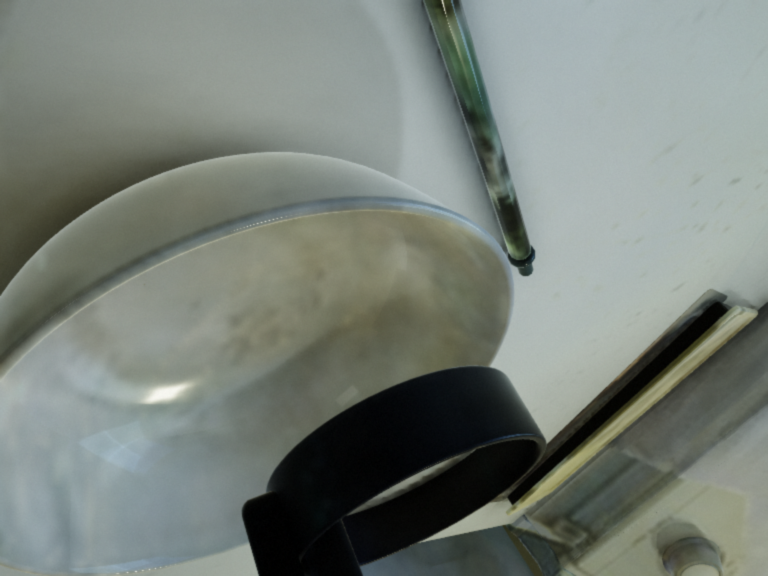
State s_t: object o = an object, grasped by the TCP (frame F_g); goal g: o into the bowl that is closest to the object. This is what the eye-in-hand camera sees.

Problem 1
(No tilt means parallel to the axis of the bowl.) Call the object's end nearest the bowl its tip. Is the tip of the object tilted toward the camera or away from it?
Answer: toward

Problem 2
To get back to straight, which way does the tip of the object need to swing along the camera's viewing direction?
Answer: Away from the camera

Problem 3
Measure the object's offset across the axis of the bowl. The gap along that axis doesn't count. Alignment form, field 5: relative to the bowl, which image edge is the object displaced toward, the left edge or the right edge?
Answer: Right edge

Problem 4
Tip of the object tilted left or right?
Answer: Right

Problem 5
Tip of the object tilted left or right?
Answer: Right

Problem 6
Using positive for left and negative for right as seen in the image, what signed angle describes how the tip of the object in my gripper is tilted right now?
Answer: -4°

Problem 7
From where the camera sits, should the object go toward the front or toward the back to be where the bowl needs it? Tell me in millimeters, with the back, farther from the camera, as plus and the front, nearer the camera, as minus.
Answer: +31.5 mm

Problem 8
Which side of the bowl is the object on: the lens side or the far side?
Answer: the lens side

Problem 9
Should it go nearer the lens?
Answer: No
